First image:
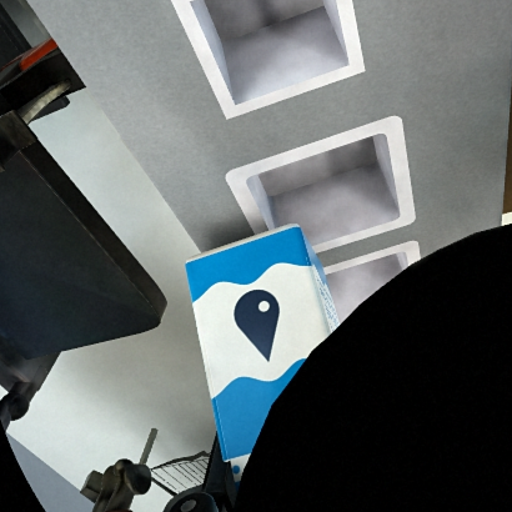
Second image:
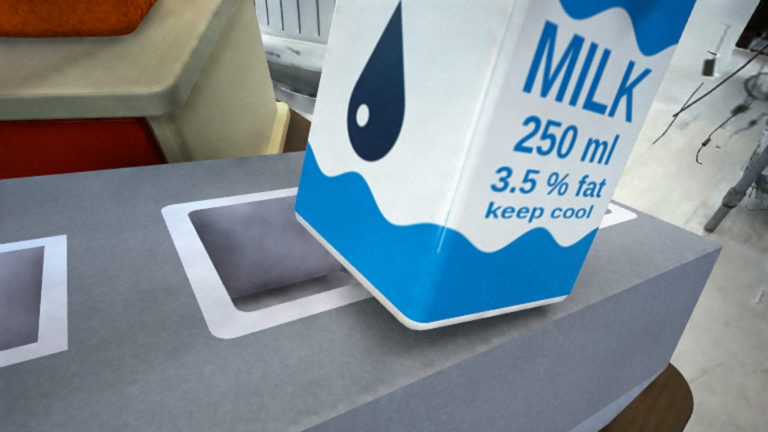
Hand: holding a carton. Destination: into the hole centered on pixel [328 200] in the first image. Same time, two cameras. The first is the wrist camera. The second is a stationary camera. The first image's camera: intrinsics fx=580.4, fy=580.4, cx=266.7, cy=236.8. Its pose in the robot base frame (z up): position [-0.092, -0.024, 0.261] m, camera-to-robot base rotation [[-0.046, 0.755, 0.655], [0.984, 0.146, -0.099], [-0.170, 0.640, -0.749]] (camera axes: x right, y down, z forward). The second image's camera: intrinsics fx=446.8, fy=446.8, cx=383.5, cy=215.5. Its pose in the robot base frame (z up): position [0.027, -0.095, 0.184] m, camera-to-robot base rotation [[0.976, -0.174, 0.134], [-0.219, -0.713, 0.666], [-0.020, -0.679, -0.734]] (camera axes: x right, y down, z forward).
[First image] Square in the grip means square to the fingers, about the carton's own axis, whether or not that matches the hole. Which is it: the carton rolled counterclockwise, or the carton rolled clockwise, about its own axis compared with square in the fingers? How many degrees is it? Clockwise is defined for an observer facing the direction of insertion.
Counterclockwise, 2°
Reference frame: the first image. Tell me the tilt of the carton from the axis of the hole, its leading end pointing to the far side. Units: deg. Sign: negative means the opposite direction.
-11
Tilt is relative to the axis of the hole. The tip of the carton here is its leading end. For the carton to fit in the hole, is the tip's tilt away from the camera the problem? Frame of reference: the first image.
No
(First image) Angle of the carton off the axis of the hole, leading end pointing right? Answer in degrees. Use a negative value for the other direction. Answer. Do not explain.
-1
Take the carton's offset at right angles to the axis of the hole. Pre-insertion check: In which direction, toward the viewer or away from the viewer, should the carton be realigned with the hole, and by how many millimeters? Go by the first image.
Toward the viewer, 13 mm
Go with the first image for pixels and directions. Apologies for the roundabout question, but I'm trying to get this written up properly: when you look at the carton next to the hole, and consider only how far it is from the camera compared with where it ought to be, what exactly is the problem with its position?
It's too far from the camera
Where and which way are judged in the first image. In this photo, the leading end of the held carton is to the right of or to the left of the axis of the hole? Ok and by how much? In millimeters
Left, 29 mm
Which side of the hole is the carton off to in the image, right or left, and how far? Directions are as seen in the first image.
Left, 29 mm
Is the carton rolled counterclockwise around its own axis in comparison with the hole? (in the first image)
Yes
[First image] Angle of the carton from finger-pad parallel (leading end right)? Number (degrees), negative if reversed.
1
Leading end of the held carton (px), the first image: (255, 258)
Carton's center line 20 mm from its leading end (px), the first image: (269, 312)
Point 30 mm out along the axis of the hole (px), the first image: (352, 273)
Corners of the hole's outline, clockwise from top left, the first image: (243, 178), (386, 130), (400, 218), (281, 255)
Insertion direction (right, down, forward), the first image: [-0.17, -0.78, 0.61]
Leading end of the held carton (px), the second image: (425, 262)
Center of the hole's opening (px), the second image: (308, 233)
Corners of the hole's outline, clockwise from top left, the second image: (185, 211), (348, 187), (444, 258), (239, 315)
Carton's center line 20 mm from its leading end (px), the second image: (456, 161)
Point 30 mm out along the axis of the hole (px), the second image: (310, 103)
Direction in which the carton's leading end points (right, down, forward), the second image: [-0.25, 0.92, 0.31]
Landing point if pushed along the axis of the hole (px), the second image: (421, 289)
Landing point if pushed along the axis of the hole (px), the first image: (253, 244)
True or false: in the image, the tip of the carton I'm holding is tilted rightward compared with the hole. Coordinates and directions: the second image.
False
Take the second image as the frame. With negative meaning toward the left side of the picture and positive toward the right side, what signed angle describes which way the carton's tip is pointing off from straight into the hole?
-10°
